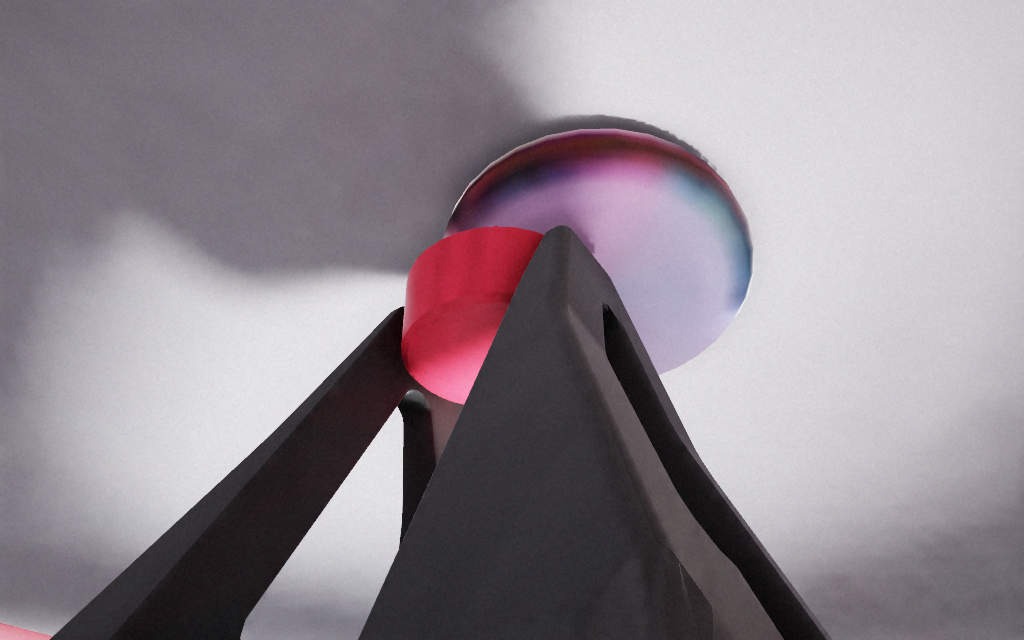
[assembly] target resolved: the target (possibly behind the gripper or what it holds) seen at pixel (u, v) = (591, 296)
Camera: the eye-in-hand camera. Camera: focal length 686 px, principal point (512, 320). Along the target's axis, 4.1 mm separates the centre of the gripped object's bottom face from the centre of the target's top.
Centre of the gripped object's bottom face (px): (497, 291)
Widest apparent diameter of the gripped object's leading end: 180 px
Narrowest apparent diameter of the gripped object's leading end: 119 px
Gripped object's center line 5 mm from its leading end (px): (497, 315)
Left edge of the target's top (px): (445, 288)
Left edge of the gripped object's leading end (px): (406, 294)
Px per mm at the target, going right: 5.8
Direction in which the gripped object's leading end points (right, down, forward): [-0.03, -0.78, 0.62]
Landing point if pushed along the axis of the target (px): (499, 275)

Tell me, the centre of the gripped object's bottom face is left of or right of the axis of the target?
Left

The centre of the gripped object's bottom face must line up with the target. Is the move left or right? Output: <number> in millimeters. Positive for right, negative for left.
16.1

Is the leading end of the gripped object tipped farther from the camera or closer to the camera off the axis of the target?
Closer

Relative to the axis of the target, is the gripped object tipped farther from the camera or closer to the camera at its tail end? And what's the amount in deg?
7° farther

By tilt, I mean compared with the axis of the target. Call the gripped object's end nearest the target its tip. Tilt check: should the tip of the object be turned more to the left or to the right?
right

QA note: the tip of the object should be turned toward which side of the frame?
Right

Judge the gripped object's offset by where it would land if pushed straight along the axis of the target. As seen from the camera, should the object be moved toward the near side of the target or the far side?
far

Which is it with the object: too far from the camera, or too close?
Too close to the camera, 3.6 mm.
